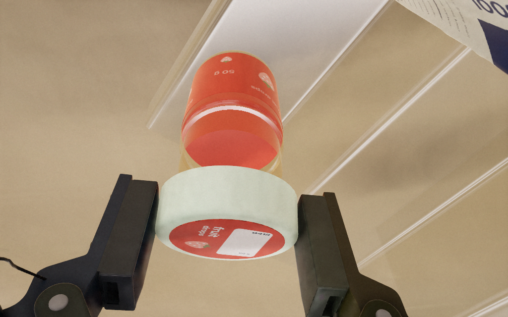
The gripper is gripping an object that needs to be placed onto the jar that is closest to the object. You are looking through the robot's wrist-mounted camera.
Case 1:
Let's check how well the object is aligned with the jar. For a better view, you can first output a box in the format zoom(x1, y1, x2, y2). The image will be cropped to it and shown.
zoom(130, 50, 370, 290)
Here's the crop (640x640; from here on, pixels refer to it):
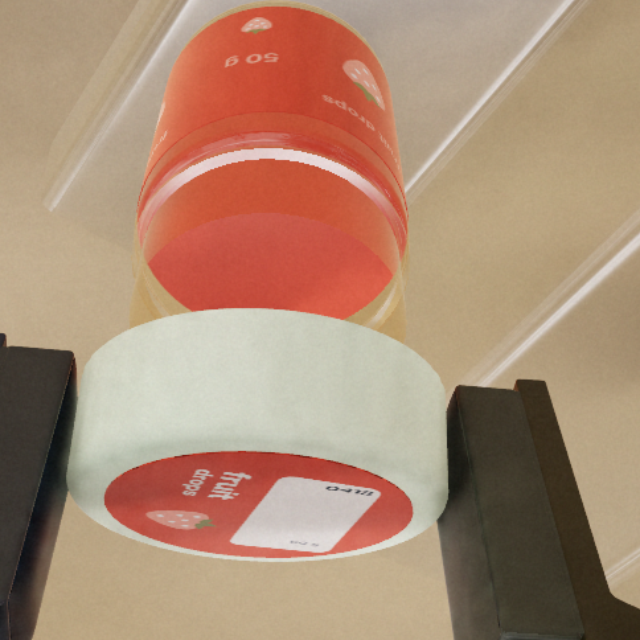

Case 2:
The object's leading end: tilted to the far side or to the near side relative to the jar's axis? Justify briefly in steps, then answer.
Leading end at [264, 398]
10 mm back along its center line: [261, 459]
If it were straight, that would be at [261, 446]
The difference has a component of 16.1 px to the far side
At about 4.66 px/mm, that's 16.1 / 4.66 = 3.5 mm
Its tail end leans asin(3.5 / 10) = 20° that way, so its leading end points to the near side
Final answer: near side

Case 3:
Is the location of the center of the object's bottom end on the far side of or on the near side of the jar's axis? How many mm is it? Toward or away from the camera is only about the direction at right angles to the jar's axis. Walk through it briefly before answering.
Leading end at [264, 398], jar at [268, 329]
Gap along the axis ≈ 19.4 mm
Pushed straight on, it lands at [269, 318]
Its miss has a component of 10.8 px to the near side
Scale that way ≈ 4.51 px/mm
Offset = 10.8 / 4.51 = 2.4 mm
Final answer: 2.4 mm to the near side
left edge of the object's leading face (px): [83, 388]
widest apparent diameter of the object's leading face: 364 px
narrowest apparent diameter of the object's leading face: 158 px
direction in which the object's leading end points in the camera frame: [0.02, -0.85, 0.53]
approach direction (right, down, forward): [-0.01, -0.61, 0.79]
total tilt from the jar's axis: 20°
